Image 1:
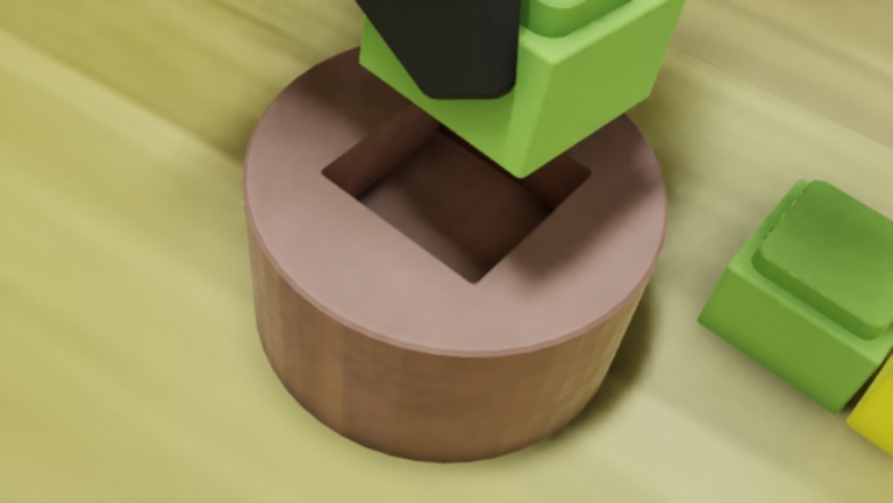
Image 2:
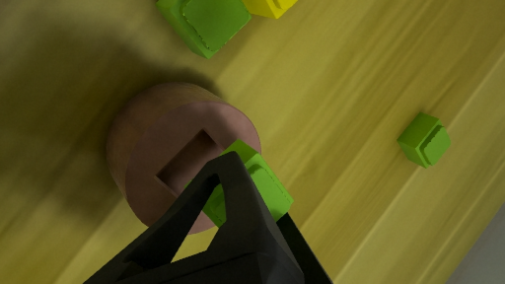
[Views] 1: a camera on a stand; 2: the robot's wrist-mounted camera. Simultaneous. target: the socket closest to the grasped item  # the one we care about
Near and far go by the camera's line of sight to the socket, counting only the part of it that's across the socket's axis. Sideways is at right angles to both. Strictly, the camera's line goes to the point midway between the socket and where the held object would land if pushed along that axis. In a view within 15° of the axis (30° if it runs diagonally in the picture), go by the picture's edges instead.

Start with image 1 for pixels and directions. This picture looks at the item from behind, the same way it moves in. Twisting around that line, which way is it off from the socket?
Clockwise.

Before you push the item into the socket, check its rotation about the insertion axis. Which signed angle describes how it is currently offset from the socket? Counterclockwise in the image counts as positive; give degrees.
-4°

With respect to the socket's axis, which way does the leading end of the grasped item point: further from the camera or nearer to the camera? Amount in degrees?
nearer, 6°

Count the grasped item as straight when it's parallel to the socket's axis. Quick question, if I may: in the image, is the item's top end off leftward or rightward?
It is off 3° rightward.

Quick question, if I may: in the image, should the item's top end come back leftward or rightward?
It should come back 3° leftward.

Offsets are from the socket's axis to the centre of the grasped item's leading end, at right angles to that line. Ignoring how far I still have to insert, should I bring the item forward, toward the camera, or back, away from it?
I should bring it back.

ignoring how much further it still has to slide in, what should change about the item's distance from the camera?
make it farther

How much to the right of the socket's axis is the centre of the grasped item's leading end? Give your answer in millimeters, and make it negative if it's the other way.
4.8

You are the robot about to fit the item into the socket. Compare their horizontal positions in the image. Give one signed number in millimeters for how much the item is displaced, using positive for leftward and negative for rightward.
-4.8 mm

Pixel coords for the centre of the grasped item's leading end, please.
x=506, y=79

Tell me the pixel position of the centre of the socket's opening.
x=459, y=172

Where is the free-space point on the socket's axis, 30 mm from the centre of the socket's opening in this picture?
x=481, y=34

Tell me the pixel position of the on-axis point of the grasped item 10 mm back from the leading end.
x=521, y=22

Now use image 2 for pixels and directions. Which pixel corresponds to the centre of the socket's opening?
x=199, y=171

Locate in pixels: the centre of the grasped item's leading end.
x=231, y=185

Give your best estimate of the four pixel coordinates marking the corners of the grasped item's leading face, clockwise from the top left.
x=182, y=186, x=238, y=137, x=273, y=184, x=223, y=230

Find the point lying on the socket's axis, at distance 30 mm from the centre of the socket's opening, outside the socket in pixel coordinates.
x=228, y=200

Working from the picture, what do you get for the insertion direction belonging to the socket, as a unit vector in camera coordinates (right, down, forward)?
[-0.52, -0.36, 0.78]

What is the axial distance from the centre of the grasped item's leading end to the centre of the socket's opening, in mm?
24.6 mm

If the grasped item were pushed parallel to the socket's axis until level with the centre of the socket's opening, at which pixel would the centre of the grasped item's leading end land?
x=207, y=163

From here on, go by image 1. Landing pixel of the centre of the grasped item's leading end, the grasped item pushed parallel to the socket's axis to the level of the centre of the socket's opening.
x=485, y=188

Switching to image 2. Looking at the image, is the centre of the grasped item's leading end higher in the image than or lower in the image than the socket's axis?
higher

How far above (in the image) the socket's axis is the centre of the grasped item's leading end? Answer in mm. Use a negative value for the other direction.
5.5

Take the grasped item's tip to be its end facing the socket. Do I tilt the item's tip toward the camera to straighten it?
Yes.

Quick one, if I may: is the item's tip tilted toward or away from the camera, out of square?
Away
